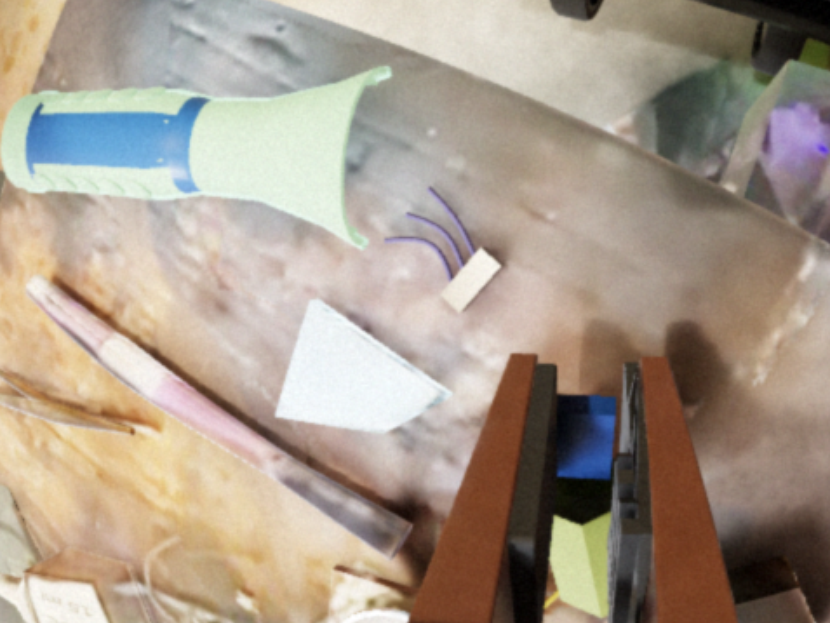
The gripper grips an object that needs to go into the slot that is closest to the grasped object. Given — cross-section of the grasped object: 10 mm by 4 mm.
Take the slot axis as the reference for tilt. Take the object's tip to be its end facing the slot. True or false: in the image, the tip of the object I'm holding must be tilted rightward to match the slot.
True

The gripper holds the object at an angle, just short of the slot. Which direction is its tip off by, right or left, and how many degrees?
Left, 7 degrees

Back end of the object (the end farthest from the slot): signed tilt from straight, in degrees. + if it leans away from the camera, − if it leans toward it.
-13°

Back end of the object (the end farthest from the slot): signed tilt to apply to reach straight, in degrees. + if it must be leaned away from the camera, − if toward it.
13°

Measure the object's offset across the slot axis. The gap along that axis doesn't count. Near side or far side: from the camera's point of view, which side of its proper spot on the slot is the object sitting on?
Far side

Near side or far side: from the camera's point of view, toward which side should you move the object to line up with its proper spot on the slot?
Near side
